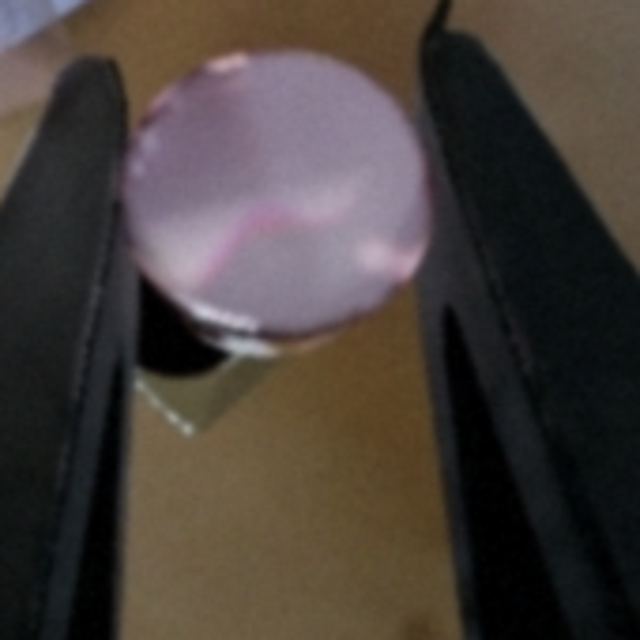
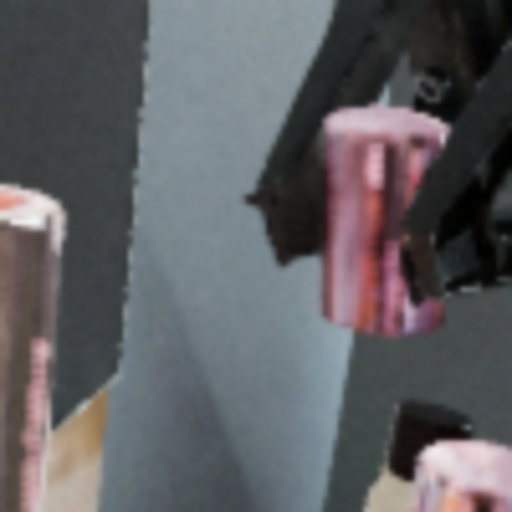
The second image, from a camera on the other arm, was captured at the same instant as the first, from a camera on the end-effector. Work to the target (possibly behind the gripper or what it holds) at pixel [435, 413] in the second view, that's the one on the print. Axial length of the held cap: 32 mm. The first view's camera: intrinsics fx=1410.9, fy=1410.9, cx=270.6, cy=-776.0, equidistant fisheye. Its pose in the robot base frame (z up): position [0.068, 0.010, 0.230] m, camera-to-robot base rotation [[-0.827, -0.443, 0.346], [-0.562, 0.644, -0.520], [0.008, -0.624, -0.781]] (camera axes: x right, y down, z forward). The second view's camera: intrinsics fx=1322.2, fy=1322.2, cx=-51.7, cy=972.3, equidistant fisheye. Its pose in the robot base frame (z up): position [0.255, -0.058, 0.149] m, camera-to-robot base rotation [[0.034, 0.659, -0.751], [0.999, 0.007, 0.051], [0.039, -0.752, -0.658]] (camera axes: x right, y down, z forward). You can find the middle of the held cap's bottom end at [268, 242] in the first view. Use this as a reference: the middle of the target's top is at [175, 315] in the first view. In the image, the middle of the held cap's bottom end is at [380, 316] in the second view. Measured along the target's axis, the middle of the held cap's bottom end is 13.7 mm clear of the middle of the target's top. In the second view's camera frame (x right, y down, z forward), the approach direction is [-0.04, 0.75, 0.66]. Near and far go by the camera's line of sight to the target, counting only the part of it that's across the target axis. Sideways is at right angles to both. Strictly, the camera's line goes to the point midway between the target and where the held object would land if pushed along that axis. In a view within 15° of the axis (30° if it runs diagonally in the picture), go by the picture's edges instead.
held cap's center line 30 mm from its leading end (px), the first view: [277, 190]
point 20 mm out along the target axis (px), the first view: [160, 339]
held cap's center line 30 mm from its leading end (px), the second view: [388, 123]
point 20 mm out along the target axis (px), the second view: [458, 290]
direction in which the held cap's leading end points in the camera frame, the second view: [0.09, 0.69, 0.72]
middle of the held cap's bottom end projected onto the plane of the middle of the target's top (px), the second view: [366, 400]
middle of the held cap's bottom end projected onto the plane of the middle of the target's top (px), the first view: [267, 235]

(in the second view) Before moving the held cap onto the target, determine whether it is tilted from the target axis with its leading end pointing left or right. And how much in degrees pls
right, 5.5°

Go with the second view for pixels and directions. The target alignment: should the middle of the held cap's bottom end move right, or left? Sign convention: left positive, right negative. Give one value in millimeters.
-10.8

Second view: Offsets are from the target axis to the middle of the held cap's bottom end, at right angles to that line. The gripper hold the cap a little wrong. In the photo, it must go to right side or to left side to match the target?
Right side

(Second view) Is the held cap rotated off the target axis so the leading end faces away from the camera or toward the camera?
away

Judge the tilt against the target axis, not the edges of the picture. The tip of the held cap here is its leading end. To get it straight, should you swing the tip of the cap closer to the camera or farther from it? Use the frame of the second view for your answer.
closer

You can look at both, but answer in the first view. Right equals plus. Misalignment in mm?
7.9 mm

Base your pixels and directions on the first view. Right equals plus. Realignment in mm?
-7.9 mm
